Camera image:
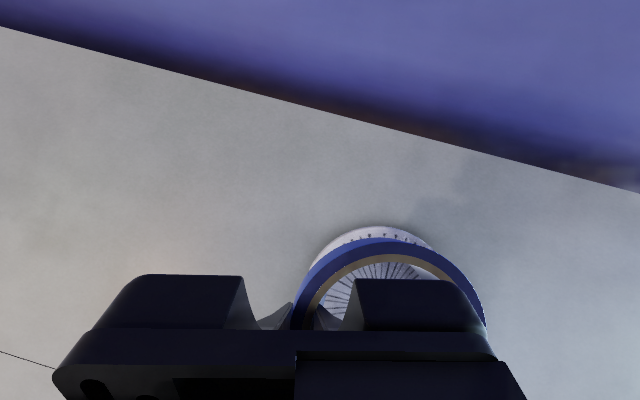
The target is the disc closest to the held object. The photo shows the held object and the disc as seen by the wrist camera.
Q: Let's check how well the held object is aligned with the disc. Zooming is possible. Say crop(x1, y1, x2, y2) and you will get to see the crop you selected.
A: crop(150, 50, 500, 400)
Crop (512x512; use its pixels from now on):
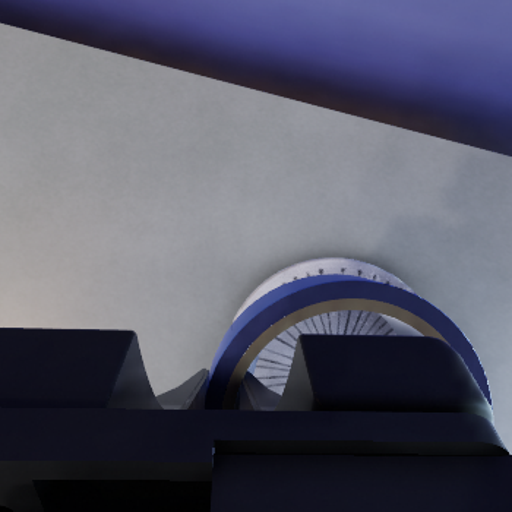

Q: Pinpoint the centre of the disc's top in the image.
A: [336, 374]

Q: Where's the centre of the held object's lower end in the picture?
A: [332, 395]

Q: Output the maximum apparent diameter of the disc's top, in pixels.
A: 246 px

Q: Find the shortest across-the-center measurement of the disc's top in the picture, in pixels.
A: 231 px

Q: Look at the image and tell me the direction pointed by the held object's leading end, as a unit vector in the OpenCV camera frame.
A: [-0.06, 0.05, 1.00]

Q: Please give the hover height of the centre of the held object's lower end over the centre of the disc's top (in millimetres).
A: 21.3 mm

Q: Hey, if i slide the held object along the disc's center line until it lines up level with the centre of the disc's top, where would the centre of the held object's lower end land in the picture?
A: [323, 382]

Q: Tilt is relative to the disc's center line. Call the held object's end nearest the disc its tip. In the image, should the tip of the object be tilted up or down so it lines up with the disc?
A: down

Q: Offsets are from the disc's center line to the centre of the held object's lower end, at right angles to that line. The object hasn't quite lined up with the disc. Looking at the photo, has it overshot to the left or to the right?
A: It has overshot to the left.

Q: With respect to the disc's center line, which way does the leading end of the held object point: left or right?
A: Left

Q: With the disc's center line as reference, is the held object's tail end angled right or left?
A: Right

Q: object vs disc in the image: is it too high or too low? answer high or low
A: low

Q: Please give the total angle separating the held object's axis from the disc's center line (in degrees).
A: 6.3 degrees
